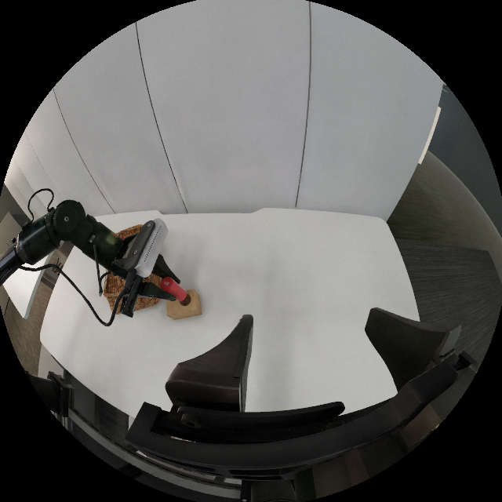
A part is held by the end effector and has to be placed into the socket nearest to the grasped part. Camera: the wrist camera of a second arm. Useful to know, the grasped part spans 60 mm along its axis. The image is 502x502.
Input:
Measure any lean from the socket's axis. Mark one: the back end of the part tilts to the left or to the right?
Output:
left
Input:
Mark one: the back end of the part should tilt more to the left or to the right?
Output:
right
